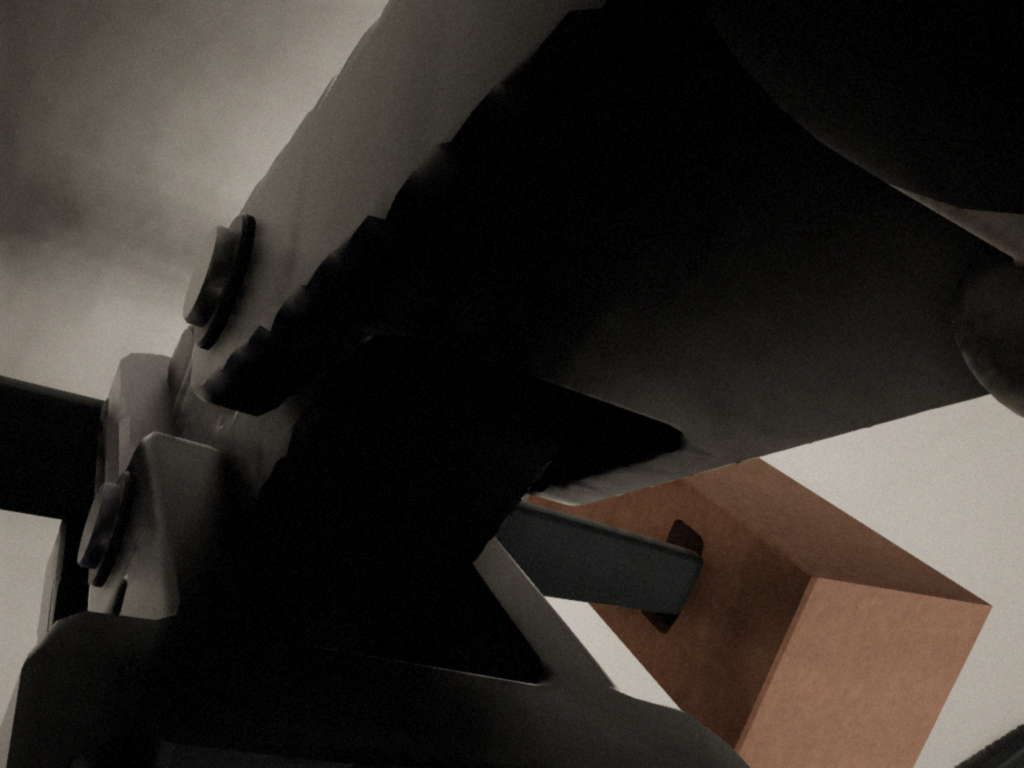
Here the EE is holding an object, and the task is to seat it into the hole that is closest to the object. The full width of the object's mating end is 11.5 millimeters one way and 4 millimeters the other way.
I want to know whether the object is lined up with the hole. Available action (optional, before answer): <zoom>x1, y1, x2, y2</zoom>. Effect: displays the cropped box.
<zoom>490, 368, 890, 768</zoom>
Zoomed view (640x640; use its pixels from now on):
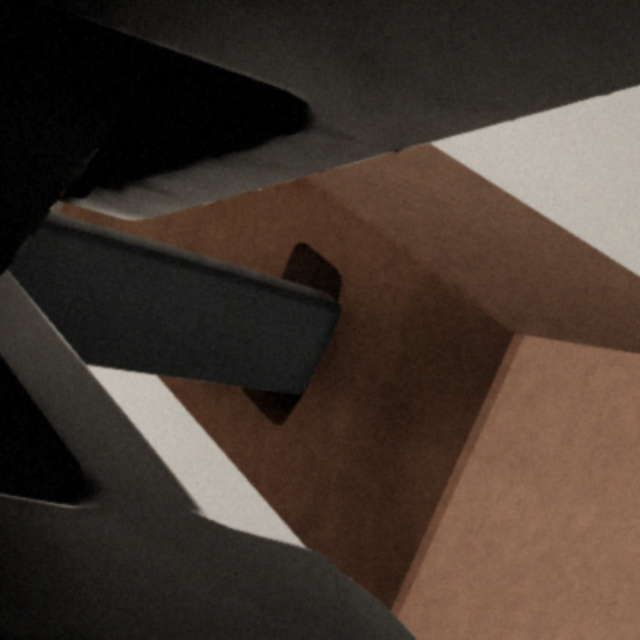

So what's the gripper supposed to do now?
Tilt the object's tail end 3 degrees toward the bottom of the picture and 4 degrees to the far side, pivoting on its leading end. Move the object 0.0095 m to the far side. Then guide it straight in.

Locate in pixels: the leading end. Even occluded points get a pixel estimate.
[320, 346]

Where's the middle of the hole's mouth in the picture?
[292, 335]

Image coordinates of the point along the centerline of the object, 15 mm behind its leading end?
[198, 320]

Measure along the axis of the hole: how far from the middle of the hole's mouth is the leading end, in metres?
0.0043 m

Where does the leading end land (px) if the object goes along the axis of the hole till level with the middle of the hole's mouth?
[356, 351]
